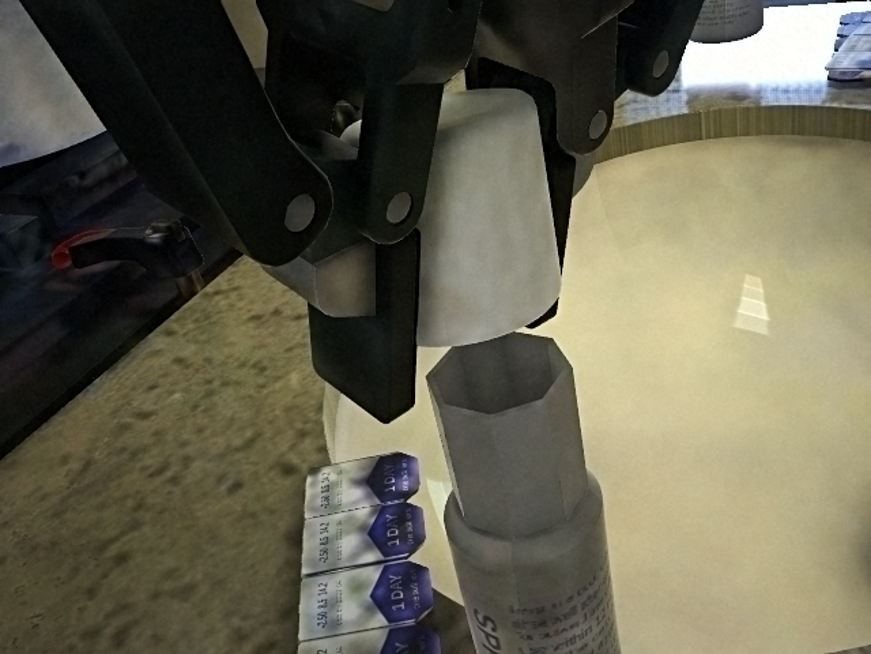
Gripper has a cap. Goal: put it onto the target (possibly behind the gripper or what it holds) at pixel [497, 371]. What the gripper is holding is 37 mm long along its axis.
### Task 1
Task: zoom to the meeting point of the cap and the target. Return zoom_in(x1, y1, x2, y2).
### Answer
zoom_in(240, 90, 730, 580)
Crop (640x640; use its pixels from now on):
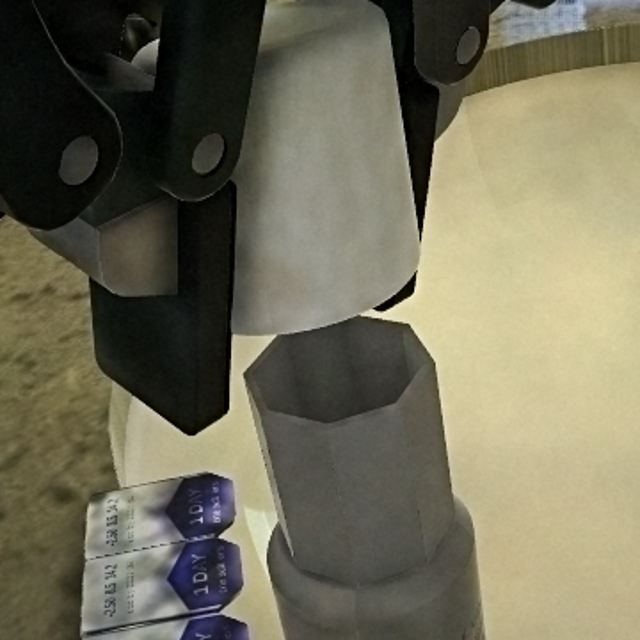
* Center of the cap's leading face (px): (299, 283)
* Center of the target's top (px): (336, 368)
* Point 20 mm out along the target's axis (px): (315, 258)
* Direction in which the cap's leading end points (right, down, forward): [0.19, 0.89, 0.41]
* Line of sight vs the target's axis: 54 deg
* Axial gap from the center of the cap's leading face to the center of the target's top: 19.5 mm
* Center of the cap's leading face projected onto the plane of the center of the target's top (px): (321, 391)
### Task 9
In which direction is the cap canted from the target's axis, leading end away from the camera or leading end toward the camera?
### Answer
Toward
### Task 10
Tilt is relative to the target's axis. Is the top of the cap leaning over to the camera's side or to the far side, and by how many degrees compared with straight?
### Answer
To the far side, 8 degrees.
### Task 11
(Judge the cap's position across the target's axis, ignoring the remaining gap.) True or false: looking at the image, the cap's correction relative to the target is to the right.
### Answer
True
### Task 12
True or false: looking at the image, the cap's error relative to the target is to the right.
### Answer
False
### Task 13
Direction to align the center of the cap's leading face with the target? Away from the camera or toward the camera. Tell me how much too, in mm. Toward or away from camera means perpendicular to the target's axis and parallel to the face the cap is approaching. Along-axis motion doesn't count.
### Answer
Away, 5.3 mm
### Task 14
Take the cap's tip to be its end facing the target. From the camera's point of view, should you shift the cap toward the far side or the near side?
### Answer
The far side
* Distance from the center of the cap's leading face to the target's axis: 6.1 mm
